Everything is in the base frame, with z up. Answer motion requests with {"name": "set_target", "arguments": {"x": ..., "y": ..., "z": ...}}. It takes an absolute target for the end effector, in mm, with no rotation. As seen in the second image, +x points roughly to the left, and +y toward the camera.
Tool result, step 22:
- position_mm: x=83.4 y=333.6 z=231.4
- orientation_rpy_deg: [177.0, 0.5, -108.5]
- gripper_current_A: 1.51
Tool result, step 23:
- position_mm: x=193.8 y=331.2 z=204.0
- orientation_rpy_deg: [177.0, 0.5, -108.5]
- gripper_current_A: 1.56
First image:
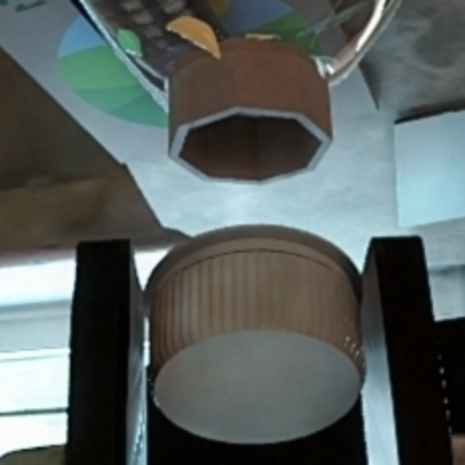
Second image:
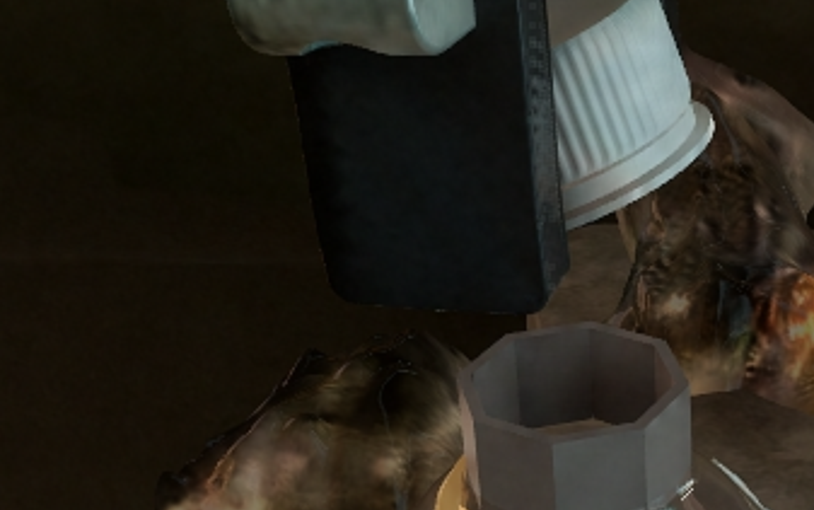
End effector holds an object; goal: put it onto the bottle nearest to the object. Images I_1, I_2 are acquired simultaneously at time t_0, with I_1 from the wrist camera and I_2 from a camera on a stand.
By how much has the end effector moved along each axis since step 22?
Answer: x=110.4 y=-2.4 z=-27.4

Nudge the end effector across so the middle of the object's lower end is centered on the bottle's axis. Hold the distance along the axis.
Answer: {"name": "set_target", "arguments": {"x": 194.4, "y": 330.8, "z": 204.0}}
